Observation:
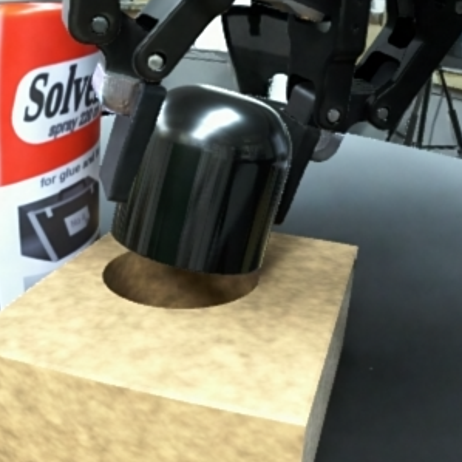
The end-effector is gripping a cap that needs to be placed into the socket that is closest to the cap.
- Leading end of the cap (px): [186, 244]
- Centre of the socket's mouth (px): [180, 272]
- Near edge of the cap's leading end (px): [187, 270]
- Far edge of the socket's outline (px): [182, 244]
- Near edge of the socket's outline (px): [179, 309]
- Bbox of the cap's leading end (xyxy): [109, 218, 262, 275]
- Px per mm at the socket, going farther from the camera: 1.2
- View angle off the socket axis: 66°
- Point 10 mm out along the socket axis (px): [181, 245]
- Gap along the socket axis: 11.5 mm
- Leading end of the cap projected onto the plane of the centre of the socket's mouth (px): [185, 275]
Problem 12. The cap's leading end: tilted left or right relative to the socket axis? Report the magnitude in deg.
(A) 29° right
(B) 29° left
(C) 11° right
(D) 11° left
D
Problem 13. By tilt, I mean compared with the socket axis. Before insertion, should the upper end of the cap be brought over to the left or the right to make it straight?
left
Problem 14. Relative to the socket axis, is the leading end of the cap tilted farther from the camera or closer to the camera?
Closer
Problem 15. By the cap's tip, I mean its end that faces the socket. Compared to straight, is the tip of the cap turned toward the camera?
Yes
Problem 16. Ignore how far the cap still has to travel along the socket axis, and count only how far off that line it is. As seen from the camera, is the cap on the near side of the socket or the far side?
near
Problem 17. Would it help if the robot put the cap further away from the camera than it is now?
Yes
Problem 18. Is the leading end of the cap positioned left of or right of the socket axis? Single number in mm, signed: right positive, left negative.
1.7
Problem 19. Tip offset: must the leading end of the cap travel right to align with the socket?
No
